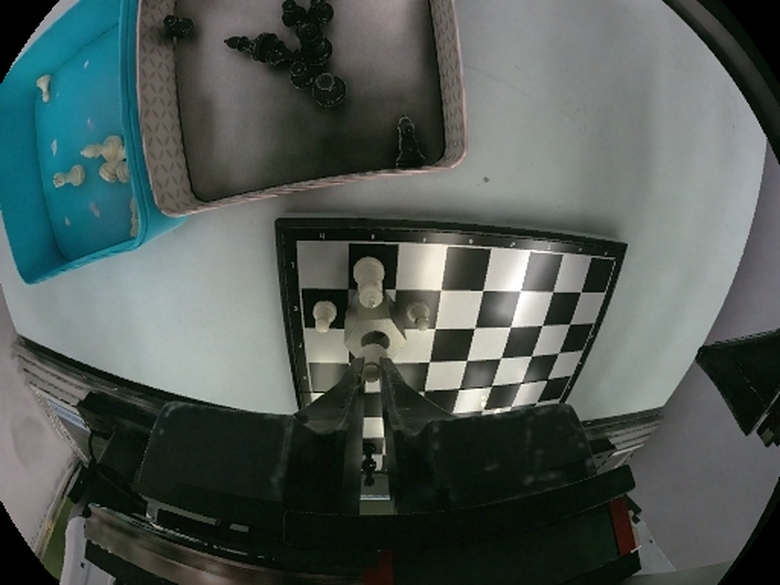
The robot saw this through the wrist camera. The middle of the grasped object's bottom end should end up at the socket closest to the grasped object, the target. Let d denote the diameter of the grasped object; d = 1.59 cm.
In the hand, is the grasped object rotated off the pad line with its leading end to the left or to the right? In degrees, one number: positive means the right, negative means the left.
+3
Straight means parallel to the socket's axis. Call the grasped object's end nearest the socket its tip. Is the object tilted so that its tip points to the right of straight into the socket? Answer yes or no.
yes
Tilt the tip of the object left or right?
Left
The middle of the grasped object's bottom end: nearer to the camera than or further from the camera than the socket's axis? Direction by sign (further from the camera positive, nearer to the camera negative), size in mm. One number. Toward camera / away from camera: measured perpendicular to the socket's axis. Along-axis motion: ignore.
-4
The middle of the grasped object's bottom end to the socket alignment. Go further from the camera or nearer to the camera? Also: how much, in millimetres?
4 mm further
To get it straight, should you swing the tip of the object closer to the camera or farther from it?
closer
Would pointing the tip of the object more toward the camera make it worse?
No
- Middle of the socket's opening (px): [375, 342]
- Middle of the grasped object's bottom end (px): [373, 357]
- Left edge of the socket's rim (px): [360, 344]
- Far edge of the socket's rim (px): [376, 354]
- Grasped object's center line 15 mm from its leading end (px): [371, 369]
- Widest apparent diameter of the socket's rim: 29 px
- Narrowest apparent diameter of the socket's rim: 23 px
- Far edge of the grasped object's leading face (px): [374, 371]
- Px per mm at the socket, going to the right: 1.7
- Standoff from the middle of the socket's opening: 18 mm
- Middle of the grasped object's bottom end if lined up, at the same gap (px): [377, 362]
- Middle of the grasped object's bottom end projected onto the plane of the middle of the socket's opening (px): [371, 338]
